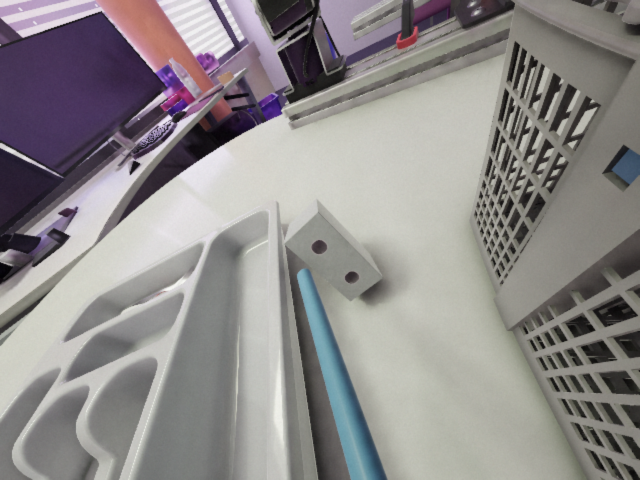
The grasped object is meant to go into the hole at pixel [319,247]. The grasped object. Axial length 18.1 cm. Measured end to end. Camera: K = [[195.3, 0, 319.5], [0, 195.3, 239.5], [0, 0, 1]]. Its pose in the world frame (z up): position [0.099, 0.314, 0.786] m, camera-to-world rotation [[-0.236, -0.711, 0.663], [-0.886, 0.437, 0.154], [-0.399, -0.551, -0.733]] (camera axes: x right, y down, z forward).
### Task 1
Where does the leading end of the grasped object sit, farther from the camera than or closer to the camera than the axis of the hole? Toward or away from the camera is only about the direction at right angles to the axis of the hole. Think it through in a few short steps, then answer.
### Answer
Leading end at x=303, y=274, hole at x=319, y=247
Gap along the axis ≈ 15.0 mm
Pushed straight in, it lands at x=304, y=260
Its miss has a component of 12.6 px farther from the camera
Scale that way ≈ 1.48 px/mm
Offset = 12.6 / 1.48 = 8.5 mm
So: Farther
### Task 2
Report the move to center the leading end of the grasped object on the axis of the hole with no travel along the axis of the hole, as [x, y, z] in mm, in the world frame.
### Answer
[1.4, -11.9, 3.0]
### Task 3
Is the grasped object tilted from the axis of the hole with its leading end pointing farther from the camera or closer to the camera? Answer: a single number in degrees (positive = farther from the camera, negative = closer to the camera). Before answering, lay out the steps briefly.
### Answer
If it were straight, the grasped object would be seen about 34° from end-on
It's seen about 34° from end-on
Its tail end leans 34 - 34 = 0°
So: 0
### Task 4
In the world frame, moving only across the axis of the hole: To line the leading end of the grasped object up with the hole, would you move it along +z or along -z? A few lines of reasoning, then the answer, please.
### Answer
Move right ≈ 8.9 mm, along [-0.20, -0.88, -0.42]
Move farther from the camera ≈ -8.5 mm, along [-0.38, 0.47, -0.80]
z: 8.9 × -0.42 + -8.5 × -0.8 = 3.1 mm
So: +z
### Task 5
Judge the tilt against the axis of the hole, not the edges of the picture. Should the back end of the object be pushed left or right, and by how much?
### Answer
Left, 12°
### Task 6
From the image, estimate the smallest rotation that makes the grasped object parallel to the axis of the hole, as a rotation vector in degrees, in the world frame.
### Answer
[-5, 5, -10]
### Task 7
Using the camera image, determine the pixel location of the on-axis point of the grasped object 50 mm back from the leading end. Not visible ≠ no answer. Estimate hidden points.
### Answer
x=331, y=361
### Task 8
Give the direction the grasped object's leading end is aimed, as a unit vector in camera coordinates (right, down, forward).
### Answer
[-0.25, -0.39, 0.89]
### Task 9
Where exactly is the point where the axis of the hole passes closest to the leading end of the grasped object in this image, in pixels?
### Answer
x=320, y=259
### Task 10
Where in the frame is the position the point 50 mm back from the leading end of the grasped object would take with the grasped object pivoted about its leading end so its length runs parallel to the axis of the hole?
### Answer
x=298, y=367
